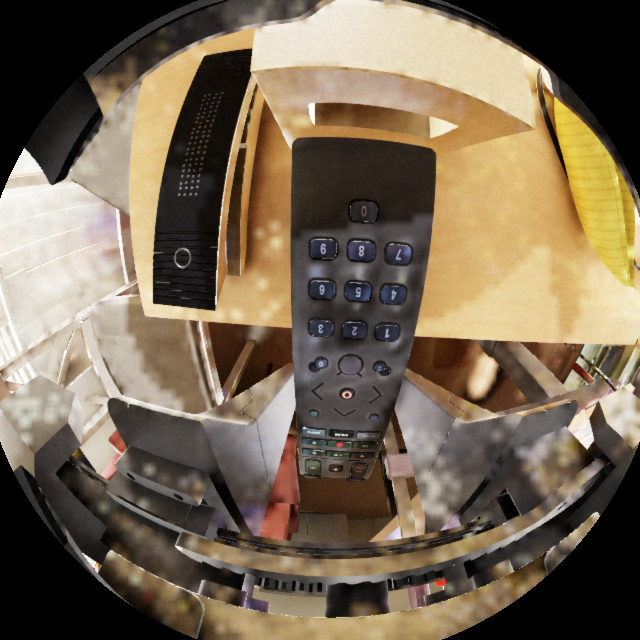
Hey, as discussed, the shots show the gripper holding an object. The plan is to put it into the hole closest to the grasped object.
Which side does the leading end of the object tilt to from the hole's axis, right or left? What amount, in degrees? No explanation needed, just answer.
right, 1 deg
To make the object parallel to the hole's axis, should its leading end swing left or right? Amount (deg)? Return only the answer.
left, 1 deg
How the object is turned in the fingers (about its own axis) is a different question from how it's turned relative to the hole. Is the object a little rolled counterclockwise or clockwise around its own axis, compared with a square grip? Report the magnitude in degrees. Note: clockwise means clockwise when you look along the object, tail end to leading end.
counterclockwise, 4 deg
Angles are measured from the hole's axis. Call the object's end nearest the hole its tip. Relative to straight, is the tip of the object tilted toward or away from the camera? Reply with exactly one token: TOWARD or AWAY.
AWAY
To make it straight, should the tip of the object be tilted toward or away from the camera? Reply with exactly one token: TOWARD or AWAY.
TOWARD
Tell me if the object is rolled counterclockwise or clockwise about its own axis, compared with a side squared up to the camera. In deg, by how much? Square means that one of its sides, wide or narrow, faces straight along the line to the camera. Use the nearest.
clockwise, 4 deg
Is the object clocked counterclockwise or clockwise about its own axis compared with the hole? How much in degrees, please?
counterclockwise, 6 deg
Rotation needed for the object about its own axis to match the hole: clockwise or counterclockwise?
clockwise
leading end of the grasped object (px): (364, 145)
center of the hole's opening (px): (382, 119)
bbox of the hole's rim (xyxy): [308, 102, 460, 139]
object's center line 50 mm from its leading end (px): (356, 287)
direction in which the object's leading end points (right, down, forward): [0.03, -0.90, -0.43]
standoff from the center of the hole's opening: 10.9 mm
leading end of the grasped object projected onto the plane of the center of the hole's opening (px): (364, 116)
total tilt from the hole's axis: 2 deg
